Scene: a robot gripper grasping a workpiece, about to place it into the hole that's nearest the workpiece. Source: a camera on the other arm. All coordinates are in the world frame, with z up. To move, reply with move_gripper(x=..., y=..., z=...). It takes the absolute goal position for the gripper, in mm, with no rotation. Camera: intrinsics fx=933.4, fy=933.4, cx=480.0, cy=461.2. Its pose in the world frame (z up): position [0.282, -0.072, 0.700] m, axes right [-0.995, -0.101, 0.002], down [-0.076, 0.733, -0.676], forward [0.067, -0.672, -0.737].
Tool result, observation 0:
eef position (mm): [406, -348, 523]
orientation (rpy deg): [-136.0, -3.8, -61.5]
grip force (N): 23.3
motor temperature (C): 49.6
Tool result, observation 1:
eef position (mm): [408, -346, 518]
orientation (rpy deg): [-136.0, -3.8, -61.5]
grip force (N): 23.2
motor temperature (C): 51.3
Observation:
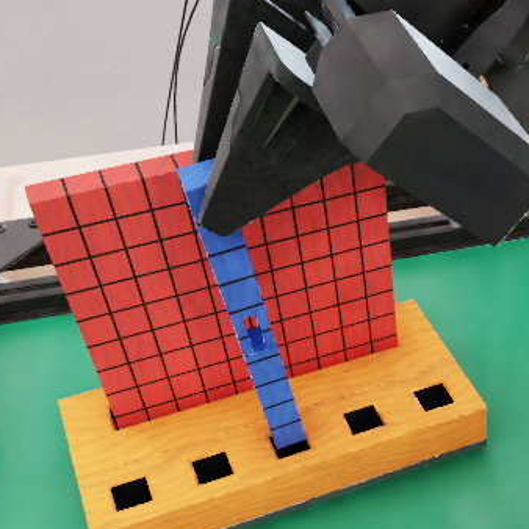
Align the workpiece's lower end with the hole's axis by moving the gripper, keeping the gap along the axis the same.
move_gripper(x=407, y=-344, z=518)
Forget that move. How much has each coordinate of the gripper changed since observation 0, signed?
[2, 2, -5]
